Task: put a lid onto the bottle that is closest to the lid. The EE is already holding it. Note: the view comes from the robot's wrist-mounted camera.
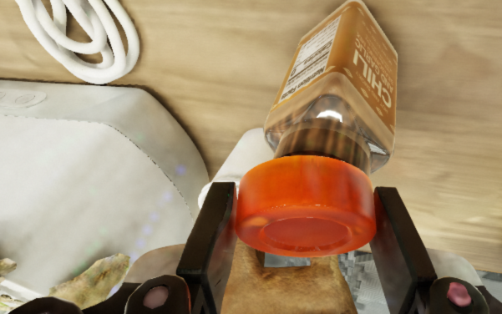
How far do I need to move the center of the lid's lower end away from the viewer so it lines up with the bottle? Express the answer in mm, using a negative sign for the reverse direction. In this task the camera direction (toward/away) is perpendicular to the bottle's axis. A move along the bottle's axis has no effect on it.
6
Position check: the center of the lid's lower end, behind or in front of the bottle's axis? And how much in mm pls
In front, 6 mm
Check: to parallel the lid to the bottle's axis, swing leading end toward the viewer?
No
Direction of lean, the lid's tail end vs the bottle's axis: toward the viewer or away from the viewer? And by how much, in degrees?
Away, 7°
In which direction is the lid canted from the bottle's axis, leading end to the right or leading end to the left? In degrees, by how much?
Left, 12°
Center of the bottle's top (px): (317, 187)
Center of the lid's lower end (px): (306, 193)
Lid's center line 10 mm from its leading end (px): (306, 221)
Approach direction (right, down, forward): [0.19, -0.75, 0.63]
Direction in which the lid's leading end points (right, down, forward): [0.00, -0.85, 0.53]
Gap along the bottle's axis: 8 mm
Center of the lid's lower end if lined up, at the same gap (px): (312, 205)
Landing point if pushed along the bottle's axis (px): (310, 175)
